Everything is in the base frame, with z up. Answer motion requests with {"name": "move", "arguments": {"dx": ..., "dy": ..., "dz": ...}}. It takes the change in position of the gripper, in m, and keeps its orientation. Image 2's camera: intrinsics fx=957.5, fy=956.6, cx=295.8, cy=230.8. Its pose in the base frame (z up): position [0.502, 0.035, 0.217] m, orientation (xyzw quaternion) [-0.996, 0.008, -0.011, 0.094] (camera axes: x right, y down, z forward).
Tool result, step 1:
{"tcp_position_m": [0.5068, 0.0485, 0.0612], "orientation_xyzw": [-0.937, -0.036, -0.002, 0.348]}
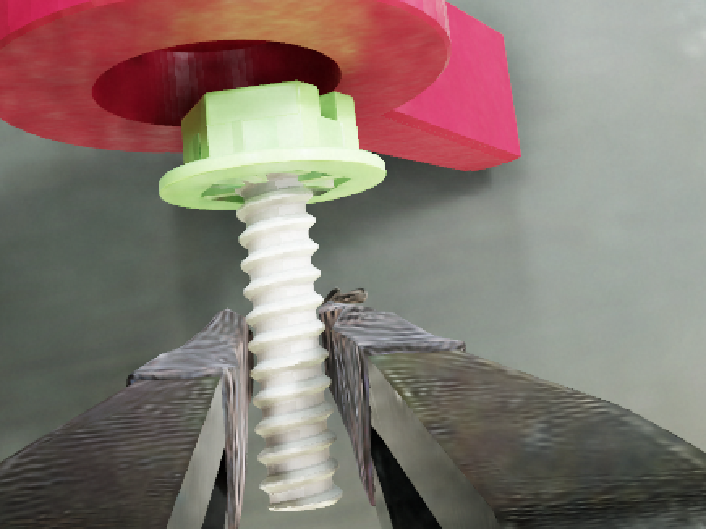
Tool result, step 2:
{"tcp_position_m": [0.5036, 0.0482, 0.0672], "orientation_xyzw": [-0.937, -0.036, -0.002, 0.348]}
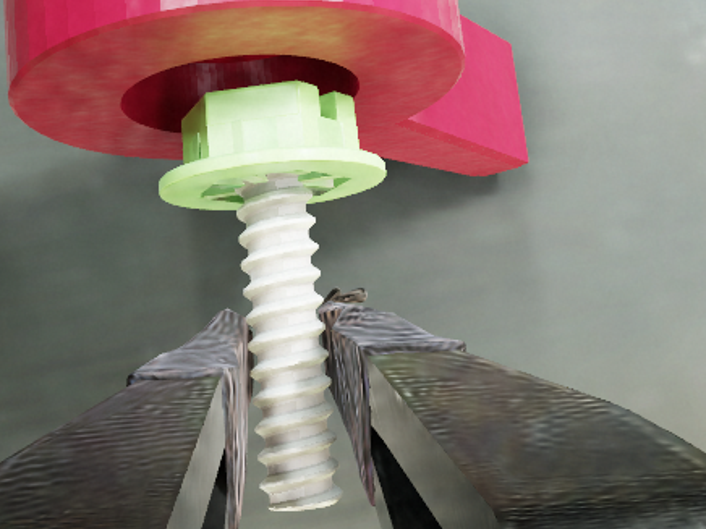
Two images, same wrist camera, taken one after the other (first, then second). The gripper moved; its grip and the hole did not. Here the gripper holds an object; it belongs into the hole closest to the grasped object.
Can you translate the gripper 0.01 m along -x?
{"name": "move", "arguments": {"dx": -0.0100, "dy": 0.0000, "dz": 0.0000}}
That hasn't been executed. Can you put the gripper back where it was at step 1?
{"name": "move", "arguments": {"dx": 0.0032, "dy": 0.0003, "dz": -0.0060}}
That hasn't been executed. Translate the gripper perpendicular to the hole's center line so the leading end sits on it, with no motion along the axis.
{"name": "move", "arguments": {"dx": -0.0037, "dy": -0.0003, "dz": -0.0032}}
